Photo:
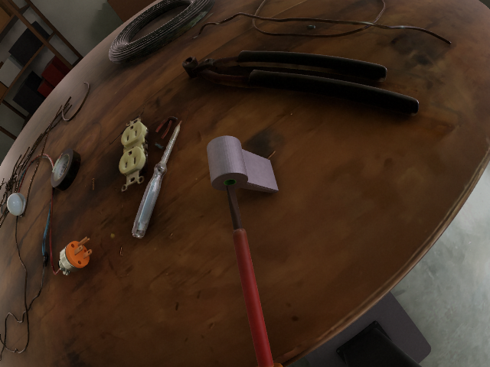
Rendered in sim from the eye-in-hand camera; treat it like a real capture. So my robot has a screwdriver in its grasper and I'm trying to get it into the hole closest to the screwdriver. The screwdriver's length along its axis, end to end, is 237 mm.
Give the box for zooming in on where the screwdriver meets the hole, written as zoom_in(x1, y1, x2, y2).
zoom_in(180, 160, 280, 260)
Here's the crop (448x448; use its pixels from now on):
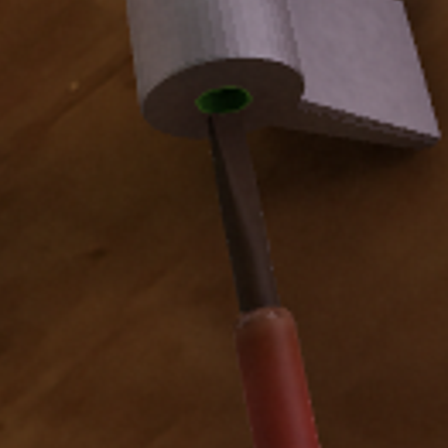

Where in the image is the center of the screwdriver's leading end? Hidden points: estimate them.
[224, 117]

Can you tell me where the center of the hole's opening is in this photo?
[223, 100]

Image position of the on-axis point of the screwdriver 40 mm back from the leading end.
[273, 378]

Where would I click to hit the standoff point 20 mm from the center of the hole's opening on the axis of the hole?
[246, 226]

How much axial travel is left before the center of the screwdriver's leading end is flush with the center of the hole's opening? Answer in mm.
1.2 mm

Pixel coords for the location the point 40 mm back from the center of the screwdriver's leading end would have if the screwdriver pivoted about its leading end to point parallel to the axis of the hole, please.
[272, 378]

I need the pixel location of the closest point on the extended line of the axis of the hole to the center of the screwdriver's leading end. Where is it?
[225, 107]

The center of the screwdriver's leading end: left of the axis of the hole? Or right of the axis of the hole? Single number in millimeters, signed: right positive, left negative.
-0.4

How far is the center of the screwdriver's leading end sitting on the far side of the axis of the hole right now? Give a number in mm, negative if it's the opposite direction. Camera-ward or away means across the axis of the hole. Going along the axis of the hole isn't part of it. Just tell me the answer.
+2.9

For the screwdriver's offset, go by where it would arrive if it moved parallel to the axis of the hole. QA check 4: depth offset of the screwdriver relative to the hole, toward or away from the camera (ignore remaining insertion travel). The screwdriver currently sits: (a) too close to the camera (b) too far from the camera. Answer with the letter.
b

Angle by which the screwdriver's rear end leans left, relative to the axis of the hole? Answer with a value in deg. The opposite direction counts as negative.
0

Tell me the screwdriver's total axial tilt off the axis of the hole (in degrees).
0°
